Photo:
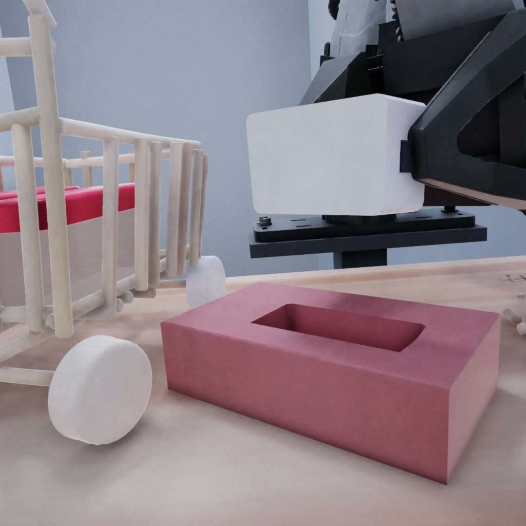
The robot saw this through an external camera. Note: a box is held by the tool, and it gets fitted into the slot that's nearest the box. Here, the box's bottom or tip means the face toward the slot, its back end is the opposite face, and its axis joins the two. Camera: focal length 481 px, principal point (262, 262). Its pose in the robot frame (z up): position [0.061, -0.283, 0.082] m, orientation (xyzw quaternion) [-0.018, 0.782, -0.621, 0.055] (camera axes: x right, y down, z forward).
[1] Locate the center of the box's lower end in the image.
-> (332, 214)

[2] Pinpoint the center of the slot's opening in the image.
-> (336, 323)

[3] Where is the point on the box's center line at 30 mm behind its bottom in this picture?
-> (333, 113)

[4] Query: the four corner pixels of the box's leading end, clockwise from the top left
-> (254, 213), (299, 210), (420, 215), (377, 220)

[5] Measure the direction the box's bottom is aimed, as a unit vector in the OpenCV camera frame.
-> [0.01, 0.99, 0.16]

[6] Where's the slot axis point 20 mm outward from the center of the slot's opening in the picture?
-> (334, 263)

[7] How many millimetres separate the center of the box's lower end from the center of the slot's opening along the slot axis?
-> 35.6 mm

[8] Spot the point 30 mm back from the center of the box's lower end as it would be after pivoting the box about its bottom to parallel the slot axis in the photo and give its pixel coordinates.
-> (329, 112)

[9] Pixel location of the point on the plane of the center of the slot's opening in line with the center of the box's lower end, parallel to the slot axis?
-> (336, 323)

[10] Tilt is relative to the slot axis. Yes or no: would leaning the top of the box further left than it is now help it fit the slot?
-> yes

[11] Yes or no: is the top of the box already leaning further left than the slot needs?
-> no

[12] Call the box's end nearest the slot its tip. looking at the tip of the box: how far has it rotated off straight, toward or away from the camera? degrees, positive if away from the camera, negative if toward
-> -4°

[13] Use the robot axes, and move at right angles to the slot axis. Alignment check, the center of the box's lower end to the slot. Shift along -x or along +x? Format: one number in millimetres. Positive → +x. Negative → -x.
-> -0.1

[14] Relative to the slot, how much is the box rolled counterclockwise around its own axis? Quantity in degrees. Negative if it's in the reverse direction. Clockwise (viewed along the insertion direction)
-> -9

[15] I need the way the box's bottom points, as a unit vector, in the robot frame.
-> [0.05, 0.07, -1.00]

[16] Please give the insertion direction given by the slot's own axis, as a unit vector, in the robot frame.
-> [0.00, 0.00, -1.00]

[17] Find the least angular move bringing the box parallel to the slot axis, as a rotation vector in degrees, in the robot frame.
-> [-4, 3, 0]
